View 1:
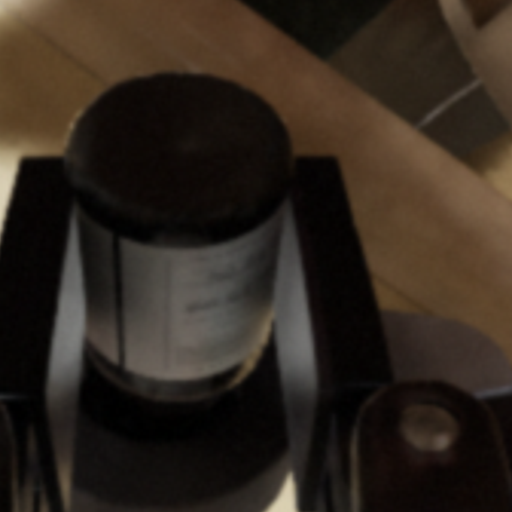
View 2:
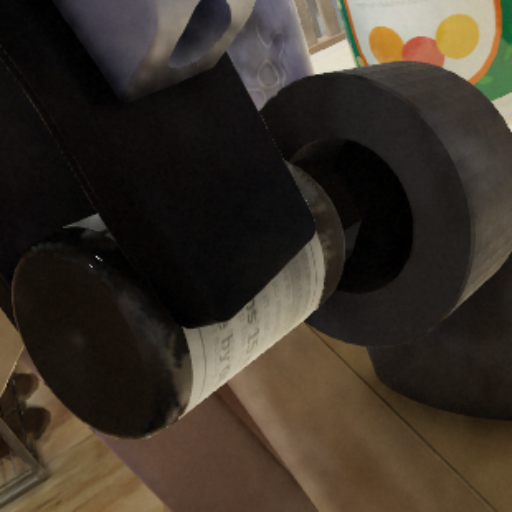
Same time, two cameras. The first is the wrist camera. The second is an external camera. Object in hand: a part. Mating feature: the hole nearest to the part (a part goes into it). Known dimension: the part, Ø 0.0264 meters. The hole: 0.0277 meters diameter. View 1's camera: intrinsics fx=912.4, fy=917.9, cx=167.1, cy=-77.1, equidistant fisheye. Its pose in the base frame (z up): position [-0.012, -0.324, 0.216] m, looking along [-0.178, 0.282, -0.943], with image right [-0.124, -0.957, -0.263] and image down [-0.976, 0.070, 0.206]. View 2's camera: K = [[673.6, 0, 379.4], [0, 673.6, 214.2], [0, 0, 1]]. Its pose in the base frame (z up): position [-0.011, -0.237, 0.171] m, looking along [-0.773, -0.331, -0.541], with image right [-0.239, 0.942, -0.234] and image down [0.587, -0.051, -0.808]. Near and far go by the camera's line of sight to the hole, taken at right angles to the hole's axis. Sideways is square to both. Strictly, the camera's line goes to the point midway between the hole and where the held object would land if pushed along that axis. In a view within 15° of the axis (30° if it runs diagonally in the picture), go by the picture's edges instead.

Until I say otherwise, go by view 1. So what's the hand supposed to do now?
Tilt the part's rear end 4° to the near side, pivoting on its leading end. Shift the part 2.6 mm left and 2.3 mm to the far side. Then guide it straight in.
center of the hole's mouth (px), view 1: (155, 361)
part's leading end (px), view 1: (173, 362)
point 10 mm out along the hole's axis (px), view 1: (155, 328)
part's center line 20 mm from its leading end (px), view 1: (175, 280)
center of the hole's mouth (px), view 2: (341, 217)
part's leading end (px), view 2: (312, 213)
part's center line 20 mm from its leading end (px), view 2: (233, 259)
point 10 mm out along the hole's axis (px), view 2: (306, 234)
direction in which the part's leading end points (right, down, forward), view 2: [0.49, -0.33, 0.81]
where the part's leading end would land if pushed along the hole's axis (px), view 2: (325, 207)
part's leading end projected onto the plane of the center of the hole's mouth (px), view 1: (173, 374)
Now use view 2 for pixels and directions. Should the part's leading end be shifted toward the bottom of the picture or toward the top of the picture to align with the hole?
down
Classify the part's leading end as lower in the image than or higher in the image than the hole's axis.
higher
